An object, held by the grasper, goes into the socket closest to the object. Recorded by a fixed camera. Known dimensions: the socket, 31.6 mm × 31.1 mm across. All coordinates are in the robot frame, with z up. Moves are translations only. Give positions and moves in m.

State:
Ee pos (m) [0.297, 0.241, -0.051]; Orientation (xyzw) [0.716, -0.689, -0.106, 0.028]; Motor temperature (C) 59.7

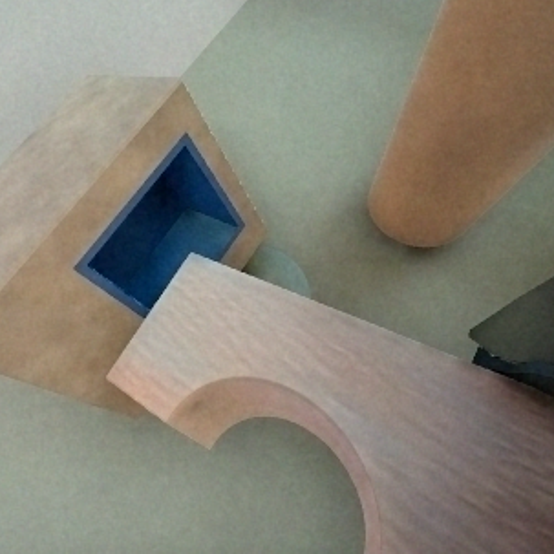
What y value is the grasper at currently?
0.241
